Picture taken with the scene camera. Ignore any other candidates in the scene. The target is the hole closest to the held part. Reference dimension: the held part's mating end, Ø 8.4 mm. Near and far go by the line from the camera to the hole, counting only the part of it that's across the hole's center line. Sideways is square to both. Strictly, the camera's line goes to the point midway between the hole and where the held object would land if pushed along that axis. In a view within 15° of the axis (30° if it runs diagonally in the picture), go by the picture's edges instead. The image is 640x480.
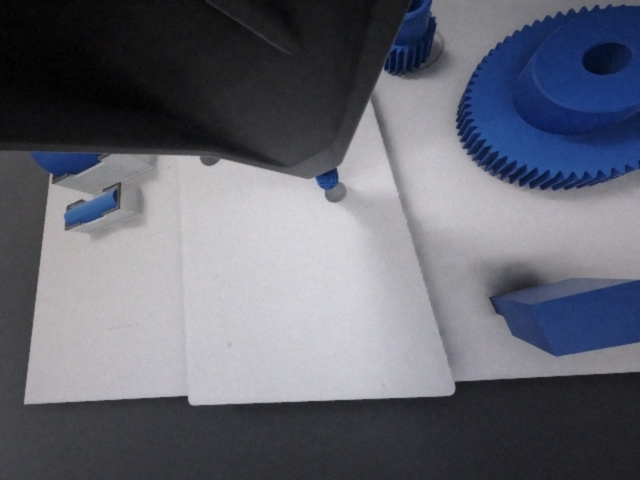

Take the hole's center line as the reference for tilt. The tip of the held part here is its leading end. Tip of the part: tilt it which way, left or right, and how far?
6° to the right
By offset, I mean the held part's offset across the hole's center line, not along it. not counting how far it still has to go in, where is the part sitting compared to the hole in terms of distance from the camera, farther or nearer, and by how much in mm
farther, 3.0 mm
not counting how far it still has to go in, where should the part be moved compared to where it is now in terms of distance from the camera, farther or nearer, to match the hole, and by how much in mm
nearer, 3.0 mm
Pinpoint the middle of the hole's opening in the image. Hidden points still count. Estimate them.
[335, 191]
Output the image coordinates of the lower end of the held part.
[327, 179]
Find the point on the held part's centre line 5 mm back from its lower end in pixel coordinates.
[325, 173]
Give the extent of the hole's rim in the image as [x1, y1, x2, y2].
[324, 181, 346, 202]
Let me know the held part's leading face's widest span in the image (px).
22 px
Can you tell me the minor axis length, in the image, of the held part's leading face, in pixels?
20 px
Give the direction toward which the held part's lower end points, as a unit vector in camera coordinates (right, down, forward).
[0.18, 0.16, 0.97]
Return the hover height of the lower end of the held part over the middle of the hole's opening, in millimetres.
6.1 mm
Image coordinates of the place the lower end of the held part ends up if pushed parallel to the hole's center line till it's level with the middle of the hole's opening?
[331, 186]
